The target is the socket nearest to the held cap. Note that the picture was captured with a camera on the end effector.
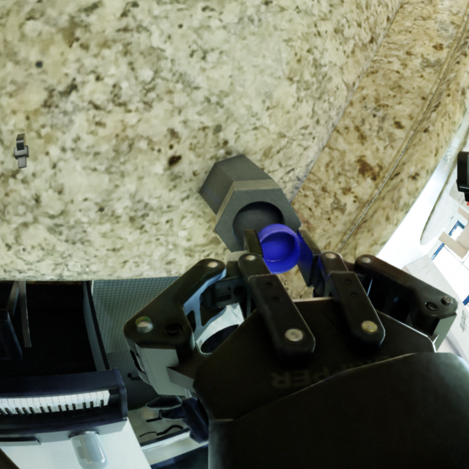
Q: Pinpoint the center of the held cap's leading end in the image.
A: [274, 243]
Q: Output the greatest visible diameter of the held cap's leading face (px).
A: 42 px
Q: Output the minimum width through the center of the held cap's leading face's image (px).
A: 38 px
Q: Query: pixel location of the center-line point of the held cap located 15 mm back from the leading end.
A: [278, 252]
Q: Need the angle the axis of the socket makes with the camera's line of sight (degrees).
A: 22°
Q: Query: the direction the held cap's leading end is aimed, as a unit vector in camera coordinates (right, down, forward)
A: [-0.05, -0.31, 0.95]
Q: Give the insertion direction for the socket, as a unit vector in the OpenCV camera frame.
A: [-0.04, -0.36, 0.93]
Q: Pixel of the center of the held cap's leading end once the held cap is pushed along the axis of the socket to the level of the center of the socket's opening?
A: [273, 240]
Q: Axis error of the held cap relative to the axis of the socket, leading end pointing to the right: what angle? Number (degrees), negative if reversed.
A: -2
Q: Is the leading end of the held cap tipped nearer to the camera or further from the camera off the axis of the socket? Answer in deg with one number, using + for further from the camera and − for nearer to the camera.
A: +3
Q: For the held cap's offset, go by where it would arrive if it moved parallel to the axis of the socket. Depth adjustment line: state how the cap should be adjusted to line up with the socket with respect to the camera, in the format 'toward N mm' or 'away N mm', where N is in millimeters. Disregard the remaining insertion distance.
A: toward 12.7 mm
